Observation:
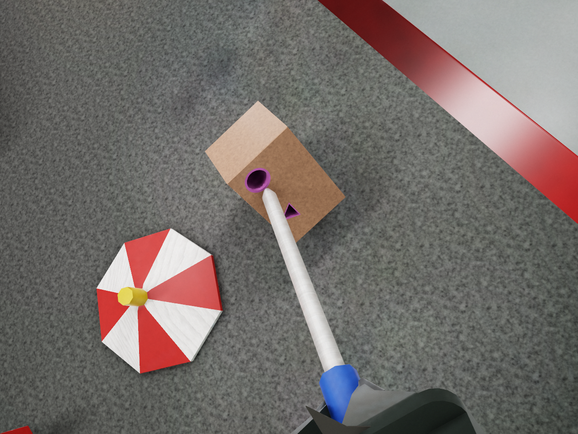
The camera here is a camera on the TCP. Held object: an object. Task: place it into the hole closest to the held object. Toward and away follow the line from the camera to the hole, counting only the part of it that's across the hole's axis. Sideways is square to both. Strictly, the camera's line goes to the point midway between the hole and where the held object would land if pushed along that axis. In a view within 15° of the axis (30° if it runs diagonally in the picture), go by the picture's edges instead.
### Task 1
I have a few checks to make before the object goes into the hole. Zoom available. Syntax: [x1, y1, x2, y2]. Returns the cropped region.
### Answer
[230, 130, 330, 230]
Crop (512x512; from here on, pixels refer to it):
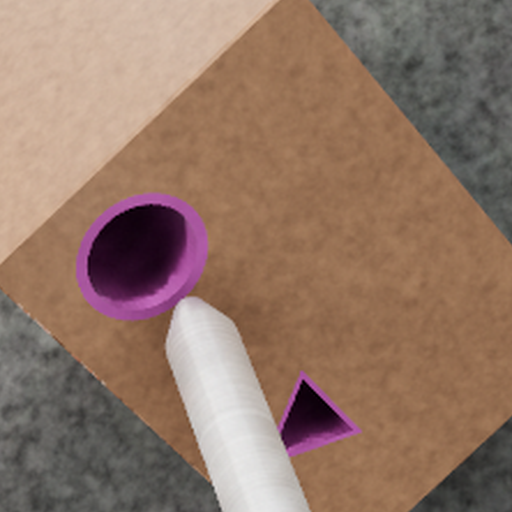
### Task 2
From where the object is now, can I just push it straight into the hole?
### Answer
No. Swing the object's tail end 11° right, pivoting on its leading end. Shift the object 9 mm closer to the camera. Then push it straight in.
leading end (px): [189, 309]
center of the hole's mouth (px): [142, 257]
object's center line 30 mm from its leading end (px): [247, 462]
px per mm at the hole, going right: 8.3
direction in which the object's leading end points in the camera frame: [-0.25, -0.61, 0.75]
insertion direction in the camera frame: [-0.40, -0.50, 0.76]
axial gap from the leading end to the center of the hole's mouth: 2 mm
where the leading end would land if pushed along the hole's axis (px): [183, 301]
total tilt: 11°
